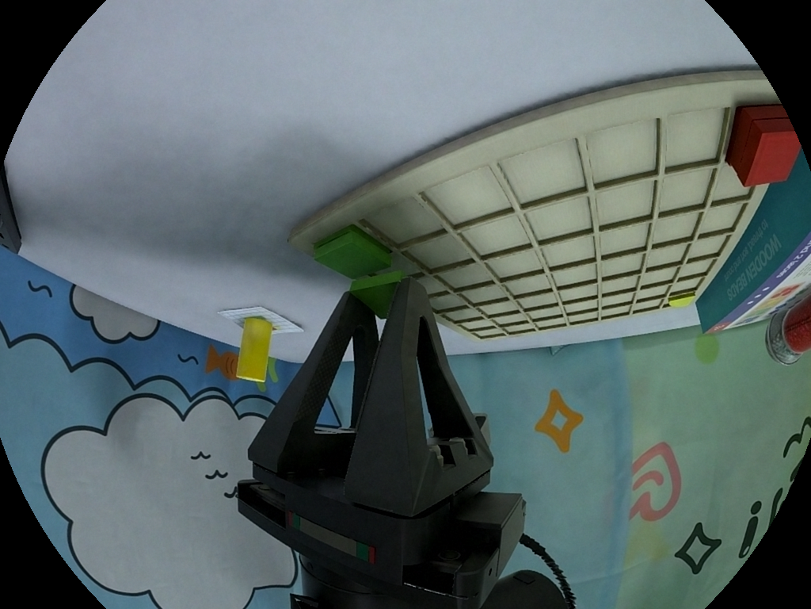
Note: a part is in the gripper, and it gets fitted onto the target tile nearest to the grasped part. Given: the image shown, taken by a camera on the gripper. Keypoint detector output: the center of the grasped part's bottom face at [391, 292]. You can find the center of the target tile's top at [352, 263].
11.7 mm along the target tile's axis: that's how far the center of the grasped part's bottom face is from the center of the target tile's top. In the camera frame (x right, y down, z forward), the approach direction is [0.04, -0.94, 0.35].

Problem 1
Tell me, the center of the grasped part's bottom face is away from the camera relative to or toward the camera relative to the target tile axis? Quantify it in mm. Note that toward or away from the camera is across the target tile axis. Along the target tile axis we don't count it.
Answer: Away, 1 mm
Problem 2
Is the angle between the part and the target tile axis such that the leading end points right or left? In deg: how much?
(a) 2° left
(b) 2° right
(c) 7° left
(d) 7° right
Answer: d
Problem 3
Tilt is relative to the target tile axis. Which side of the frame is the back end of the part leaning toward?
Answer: Left
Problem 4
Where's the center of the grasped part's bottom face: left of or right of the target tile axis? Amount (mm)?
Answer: Right, 18 mm
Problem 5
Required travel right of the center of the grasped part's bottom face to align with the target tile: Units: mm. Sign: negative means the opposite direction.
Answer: -18
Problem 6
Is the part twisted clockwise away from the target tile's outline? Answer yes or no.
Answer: Yes
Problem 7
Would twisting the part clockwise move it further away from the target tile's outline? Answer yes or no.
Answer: Yes
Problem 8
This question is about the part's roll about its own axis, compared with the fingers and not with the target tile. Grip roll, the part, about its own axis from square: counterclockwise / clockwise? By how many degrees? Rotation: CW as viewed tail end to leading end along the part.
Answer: Clockwise, 2°
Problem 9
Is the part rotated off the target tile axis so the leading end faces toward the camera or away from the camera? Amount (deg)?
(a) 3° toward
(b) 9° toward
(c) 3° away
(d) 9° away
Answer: d
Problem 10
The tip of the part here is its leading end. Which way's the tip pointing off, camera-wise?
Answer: Away from the camera.
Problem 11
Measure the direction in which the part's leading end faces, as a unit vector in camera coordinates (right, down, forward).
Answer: [0.15, -0.85, 0.50]
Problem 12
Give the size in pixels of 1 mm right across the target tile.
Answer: 2.2
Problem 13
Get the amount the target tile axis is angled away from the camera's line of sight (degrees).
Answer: 62°
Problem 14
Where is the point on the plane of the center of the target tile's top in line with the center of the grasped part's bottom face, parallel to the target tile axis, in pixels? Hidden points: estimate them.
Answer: [393, 267]
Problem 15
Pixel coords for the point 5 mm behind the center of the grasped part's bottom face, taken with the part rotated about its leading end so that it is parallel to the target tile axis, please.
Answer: [390, 303]
